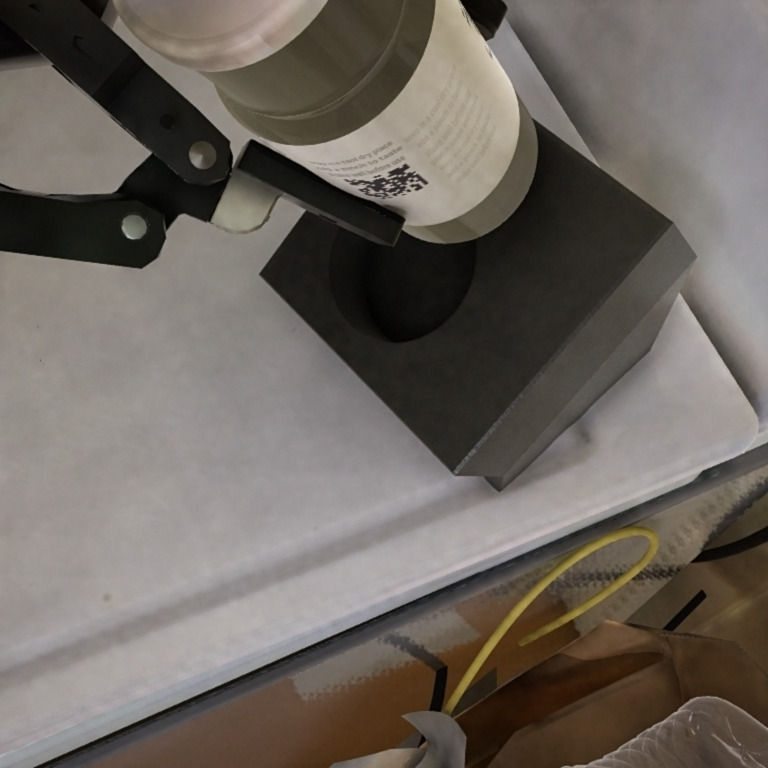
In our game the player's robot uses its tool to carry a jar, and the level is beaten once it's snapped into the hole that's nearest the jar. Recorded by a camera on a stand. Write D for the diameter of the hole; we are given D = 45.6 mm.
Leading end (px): [456, 162]
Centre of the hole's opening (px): [399, 260]
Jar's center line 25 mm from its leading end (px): [422, 128]
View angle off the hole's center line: 30°
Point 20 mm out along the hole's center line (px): [364, 243]
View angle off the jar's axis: 25°
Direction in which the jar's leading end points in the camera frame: [0.38, 0.07, 0.92]
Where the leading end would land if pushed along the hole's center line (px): [475, 177]
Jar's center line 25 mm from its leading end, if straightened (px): [413, 127]
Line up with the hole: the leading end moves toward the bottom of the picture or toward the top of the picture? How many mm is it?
20.1 mm down
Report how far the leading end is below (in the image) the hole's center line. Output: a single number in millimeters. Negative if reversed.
-20.1
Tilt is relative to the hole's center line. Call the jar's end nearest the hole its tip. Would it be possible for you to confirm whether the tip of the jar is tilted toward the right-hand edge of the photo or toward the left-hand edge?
It is tilted toward the left-hand edge.
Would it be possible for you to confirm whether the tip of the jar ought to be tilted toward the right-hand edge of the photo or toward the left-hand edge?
It ought to be tilted toward the right-hand edge.
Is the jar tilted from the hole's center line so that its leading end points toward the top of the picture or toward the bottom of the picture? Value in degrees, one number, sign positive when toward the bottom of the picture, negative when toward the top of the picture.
-2
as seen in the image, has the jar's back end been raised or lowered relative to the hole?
it's been lowered.
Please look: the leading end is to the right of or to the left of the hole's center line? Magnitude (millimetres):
22.8 mm right
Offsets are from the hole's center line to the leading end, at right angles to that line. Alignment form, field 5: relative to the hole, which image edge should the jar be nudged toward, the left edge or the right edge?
Left edge
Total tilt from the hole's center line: 6°
